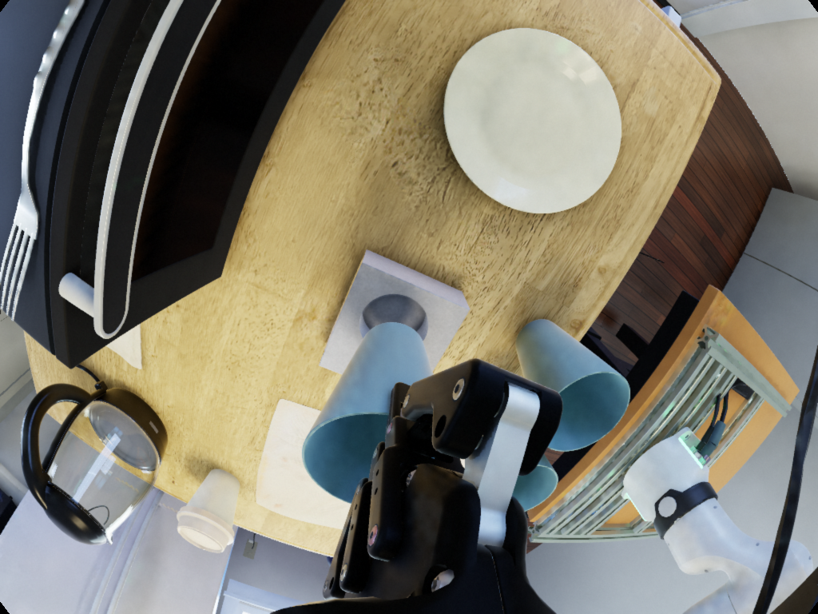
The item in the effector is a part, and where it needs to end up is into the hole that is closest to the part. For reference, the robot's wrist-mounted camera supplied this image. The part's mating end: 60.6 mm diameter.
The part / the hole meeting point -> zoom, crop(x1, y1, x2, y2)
crop(290, 250, 520, 480)
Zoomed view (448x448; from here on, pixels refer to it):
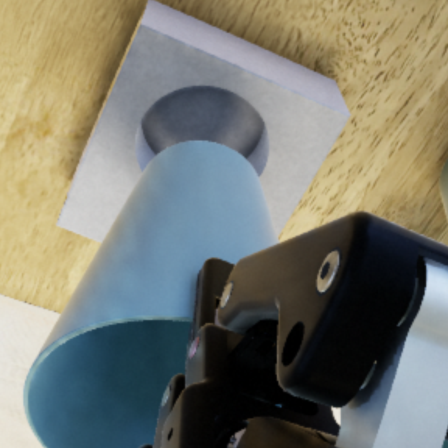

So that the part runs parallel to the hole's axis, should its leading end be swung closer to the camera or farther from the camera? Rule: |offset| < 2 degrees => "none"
none

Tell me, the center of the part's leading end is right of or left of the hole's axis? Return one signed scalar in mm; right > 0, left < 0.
-0.3

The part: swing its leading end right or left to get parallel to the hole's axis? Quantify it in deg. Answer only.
Left, 3 degrees

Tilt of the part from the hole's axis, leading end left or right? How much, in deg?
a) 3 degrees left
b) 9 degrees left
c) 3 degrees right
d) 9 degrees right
c

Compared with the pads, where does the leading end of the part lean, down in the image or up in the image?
Up

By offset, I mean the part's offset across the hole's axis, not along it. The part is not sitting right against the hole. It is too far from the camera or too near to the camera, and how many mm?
Too far from the camera, by 10.0 mm.

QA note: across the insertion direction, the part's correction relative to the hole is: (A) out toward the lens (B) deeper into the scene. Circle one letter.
A

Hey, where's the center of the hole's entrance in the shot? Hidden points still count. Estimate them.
(202, 148)

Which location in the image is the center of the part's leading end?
(200, 192)

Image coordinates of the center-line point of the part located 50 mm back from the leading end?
(192, 264)

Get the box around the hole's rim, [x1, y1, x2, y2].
[135, 86, 269, 204]

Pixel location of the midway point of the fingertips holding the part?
(237, 286)

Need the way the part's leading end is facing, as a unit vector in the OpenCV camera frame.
[0.02, -0.42, 0.91]

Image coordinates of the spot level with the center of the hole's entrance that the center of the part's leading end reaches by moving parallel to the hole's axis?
(201, 167)

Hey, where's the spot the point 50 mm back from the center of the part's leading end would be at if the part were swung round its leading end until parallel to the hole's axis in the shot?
(199, 263)
